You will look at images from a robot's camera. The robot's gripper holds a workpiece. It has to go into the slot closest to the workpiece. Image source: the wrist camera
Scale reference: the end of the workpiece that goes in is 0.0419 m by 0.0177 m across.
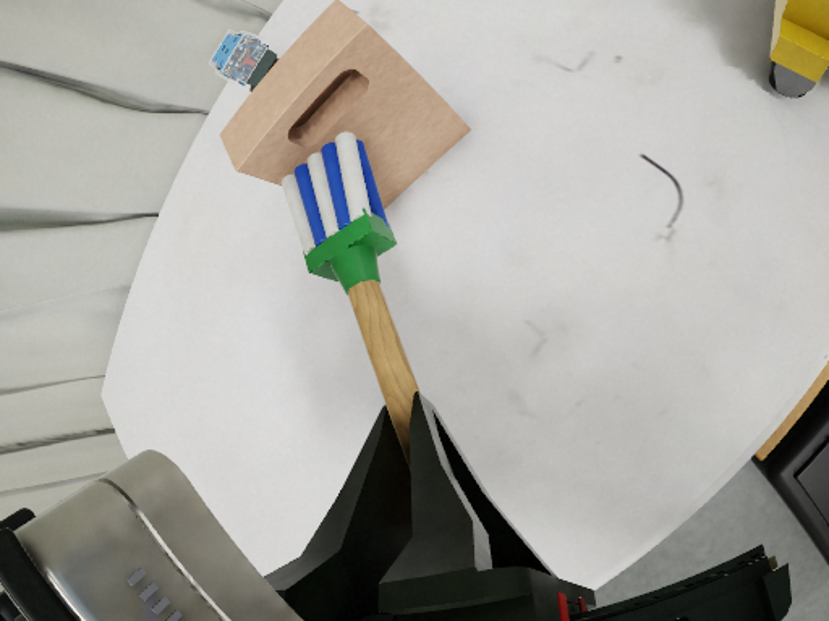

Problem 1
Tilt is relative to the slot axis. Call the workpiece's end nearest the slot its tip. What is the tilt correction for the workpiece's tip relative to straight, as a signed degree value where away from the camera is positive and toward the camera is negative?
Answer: -3°
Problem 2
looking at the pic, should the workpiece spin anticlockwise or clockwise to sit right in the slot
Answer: anticlockwise
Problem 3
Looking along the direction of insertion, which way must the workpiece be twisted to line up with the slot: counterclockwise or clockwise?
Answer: counterclockwise
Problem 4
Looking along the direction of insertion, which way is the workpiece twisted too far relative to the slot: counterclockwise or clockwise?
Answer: clockwise
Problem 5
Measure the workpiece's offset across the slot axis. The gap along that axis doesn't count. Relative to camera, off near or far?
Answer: Far
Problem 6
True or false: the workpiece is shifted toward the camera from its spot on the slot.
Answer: False
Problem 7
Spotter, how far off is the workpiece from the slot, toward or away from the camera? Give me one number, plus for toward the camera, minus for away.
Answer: -14.8 mm
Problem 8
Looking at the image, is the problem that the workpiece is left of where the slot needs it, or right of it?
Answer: It's left of it.
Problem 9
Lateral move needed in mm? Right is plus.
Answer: 16.0 mm
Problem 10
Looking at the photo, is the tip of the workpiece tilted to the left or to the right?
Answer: To the right.
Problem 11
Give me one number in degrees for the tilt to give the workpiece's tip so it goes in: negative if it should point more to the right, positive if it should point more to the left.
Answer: +11°
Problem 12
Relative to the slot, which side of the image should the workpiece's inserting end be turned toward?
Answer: Left
